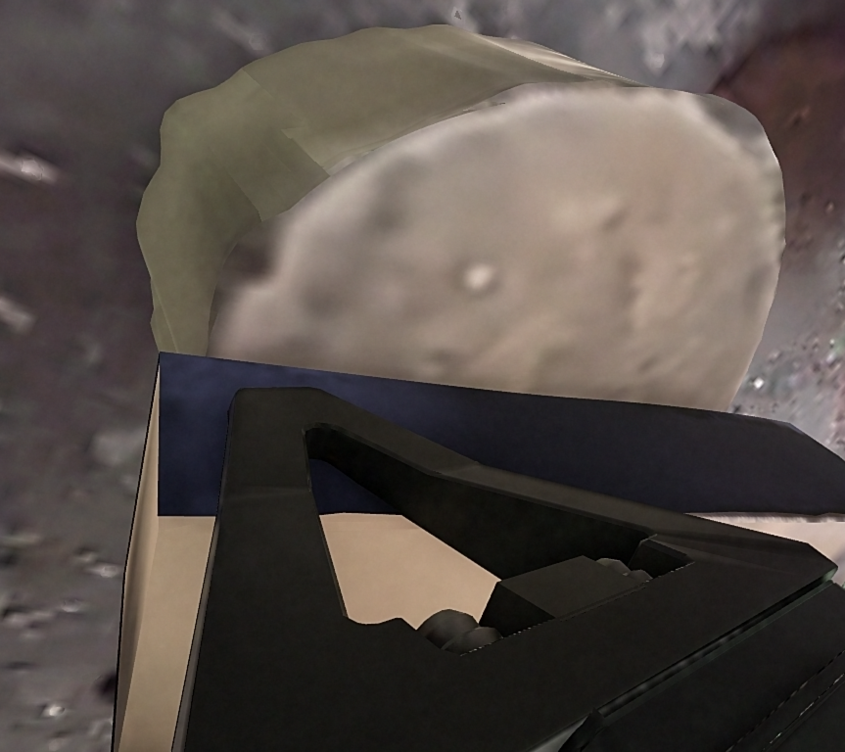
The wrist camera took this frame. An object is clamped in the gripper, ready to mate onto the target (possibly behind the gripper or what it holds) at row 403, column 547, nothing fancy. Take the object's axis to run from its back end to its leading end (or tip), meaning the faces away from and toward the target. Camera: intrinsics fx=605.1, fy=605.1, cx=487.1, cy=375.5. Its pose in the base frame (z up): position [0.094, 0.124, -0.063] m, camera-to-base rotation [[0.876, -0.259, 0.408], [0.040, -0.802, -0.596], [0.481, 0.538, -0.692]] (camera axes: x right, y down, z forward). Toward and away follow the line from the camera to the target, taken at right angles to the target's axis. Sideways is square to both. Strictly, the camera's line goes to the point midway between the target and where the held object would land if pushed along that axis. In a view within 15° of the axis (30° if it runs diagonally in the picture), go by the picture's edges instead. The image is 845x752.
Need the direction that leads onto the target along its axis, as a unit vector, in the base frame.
[0.00, 0.00, -1.00]
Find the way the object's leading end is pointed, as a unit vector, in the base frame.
[0.08, -0.09, -0.99]
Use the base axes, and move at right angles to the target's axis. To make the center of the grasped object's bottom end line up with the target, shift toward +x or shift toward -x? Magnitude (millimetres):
10 mm +x
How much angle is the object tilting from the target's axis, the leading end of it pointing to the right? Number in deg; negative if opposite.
0.8
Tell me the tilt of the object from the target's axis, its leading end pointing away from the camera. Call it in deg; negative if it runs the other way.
6.9
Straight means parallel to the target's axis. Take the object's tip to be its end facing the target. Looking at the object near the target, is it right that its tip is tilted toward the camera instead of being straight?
No
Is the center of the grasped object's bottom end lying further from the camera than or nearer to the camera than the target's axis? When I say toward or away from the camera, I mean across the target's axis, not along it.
Further
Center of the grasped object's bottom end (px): (533, 477)
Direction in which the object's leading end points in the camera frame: [-0.41, -0.48, 0.77]
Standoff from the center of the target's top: 11 mm
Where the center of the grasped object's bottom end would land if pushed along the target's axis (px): (513, 452)
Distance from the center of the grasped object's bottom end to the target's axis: 17 mm
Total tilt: 6.9°
